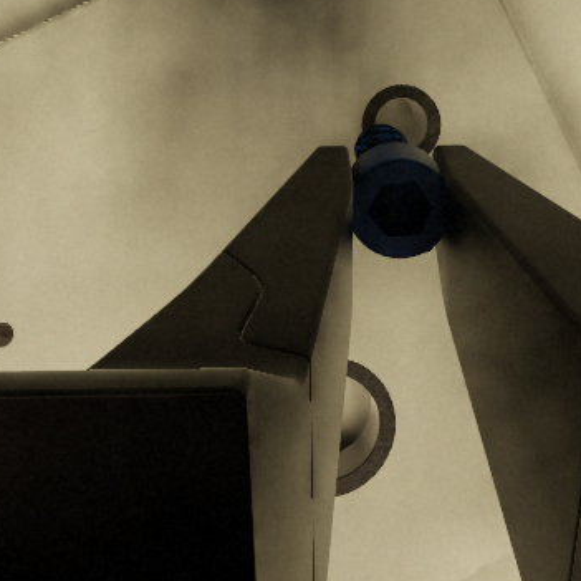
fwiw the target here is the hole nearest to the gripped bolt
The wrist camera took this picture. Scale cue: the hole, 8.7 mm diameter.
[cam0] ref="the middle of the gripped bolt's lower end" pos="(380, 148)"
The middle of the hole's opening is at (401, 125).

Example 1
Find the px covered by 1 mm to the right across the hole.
6.1
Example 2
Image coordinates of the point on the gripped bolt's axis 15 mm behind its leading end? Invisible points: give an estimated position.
(389, 176)
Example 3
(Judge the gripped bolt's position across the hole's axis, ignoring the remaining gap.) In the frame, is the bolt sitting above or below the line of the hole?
Below
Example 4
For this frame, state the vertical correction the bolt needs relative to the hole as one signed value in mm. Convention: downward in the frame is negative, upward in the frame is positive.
+3.3 mm
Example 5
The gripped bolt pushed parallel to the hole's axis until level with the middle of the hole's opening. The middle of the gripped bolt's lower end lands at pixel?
(376, 146)
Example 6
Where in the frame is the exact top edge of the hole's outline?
(401, 97)
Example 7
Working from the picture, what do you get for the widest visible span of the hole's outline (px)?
55
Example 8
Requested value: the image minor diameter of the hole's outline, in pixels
53
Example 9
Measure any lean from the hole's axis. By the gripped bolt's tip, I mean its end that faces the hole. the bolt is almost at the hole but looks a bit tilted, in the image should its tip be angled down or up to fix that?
its tip should be angled down.
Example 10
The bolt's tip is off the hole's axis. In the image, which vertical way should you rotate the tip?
Down
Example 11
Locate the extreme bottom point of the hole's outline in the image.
(401, 152)
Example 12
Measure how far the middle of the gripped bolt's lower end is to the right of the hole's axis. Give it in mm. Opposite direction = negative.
-4.2
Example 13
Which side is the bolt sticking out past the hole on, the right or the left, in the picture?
left
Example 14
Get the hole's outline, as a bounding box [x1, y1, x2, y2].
[374, 97, 427, 152]
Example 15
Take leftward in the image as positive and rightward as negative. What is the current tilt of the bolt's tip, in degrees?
-7°
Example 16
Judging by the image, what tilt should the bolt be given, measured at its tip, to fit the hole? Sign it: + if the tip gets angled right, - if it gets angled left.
-7°
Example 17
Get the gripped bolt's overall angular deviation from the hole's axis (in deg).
10
